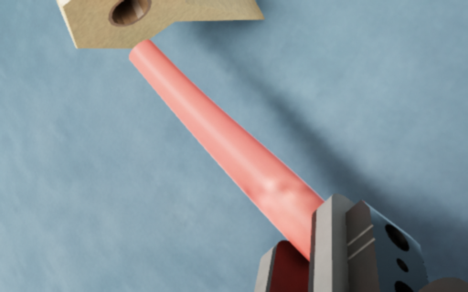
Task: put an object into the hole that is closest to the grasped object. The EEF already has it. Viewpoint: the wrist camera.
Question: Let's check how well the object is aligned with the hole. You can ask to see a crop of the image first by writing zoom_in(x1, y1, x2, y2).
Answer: zoom_in(50, 0, 270, 220)
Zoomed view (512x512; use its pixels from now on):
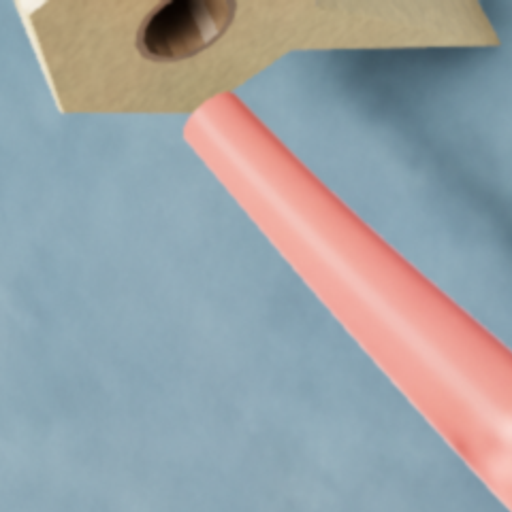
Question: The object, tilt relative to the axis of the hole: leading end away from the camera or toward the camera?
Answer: toward
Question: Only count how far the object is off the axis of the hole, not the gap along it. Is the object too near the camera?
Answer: No
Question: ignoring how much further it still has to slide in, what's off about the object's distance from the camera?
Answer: it's too far
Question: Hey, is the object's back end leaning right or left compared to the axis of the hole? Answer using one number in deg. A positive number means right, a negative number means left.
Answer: 17
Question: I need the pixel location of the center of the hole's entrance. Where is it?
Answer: (186, 24)
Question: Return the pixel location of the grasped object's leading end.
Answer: (209, 116)
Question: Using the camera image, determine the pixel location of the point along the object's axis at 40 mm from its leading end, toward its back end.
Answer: (438, 362)
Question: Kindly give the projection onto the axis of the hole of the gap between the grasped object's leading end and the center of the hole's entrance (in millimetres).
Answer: 10.4 mm
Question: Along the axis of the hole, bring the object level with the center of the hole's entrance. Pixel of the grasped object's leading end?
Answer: (177, 47)
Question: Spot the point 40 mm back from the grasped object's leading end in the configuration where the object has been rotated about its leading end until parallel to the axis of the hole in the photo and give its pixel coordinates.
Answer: (347, 414)
